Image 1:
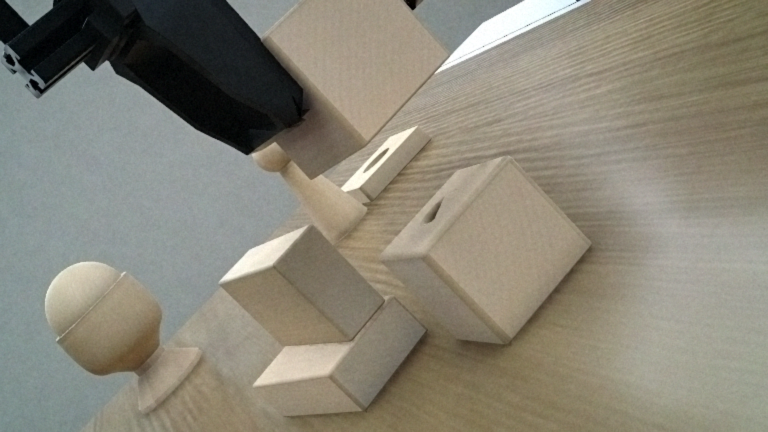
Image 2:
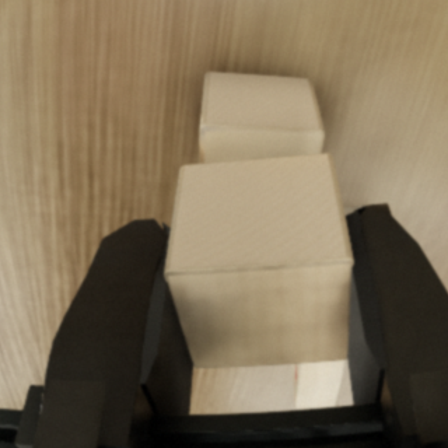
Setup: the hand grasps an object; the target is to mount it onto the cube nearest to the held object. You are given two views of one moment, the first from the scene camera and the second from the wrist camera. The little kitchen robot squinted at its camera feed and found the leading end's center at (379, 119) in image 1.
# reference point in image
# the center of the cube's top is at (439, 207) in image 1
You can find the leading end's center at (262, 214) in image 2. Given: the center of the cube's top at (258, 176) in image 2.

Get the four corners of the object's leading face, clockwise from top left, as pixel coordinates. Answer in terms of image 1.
(391, 96), (453, 54), (365, 148), (310, 181)
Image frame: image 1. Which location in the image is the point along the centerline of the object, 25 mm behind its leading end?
(300, 34)
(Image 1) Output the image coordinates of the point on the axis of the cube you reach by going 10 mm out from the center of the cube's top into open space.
(410, 176)
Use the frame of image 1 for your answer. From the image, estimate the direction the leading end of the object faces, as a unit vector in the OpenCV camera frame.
[0.68, 0.71, 0.17]
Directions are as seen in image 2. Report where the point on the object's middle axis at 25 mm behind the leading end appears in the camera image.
(265, 304)
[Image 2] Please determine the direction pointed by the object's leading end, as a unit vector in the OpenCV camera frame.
[0.00, -0.58, 0.81]
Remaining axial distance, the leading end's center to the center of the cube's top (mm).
25.2 mm
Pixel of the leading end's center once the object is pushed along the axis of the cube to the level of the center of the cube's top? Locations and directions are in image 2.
(258, 147)
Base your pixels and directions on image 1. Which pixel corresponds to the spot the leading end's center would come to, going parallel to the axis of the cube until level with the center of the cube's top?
(457, 201)
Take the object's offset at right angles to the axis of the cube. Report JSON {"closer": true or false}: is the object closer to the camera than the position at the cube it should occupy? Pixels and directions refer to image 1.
{"closer": true}
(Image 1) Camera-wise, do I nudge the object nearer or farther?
farther
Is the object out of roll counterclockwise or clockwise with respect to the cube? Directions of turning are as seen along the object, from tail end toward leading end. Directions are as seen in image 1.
counterclockwise
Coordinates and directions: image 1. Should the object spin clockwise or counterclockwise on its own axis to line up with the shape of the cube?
clockwise
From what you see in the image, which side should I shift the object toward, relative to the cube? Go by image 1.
The left
